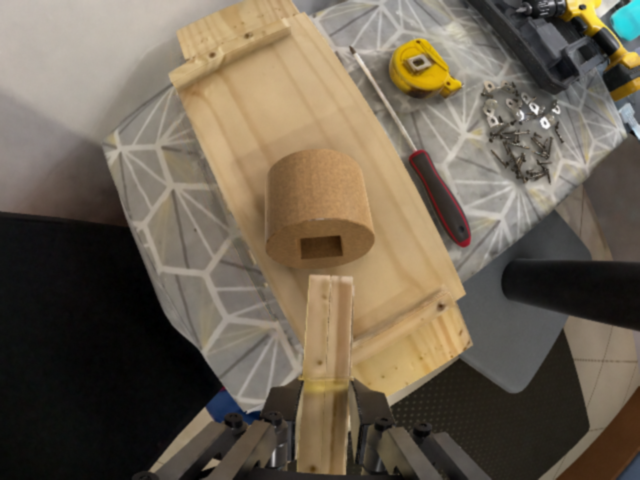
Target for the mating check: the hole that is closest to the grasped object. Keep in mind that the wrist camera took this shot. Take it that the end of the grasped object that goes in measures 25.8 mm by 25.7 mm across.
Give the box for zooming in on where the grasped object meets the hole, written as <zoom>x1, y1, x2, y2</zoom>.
<zoom>200, 160, 460, 420</zoom>
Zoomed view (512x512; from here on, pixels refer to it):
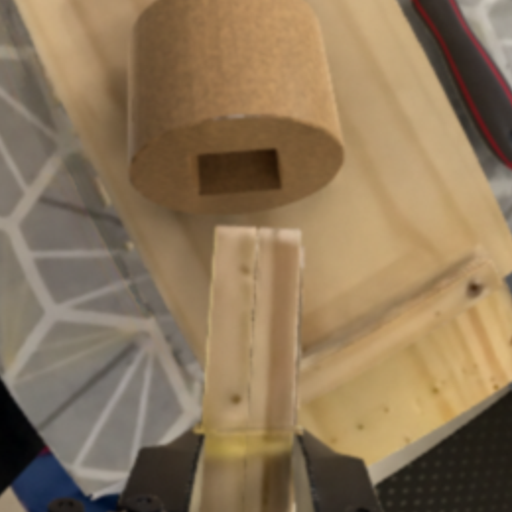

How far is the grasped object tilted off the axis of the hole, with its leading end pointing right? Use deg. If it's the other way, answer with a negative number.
8

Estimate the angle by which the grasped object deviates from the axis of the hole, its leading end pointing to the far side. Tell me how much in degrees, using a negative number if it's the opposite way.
0

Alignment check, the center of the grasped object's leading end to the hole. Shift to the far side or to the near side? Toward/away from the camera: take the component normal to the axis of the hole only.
near side

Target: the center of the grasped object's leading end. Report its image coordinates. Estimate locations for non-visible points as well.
(260,242)

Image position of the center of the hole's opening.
(237,173)

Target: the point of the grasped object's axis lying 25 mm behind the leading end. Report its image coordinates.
(256,326)

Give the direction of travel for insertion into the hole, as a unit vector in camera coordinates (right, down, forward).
[-0.09, -0.88, 0.46]

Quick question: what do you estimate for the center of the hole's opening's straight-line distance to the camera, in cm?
18.4 cm

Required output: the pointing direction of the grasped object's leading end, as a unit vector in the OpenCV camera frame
[0.06, -0.89, 0.46]

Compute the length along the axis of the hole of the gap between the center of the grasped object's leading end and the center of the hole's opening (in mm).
20.3

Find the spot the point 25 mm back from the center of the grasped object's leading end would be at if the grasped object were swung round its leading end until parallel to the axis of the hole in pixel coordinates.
(269,325)

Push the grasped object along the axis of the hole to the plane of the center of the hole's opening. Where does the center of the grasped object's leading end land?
(253,179)

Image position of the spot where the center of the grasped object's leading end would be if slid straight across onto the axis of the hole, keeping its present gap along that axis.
(243,237)
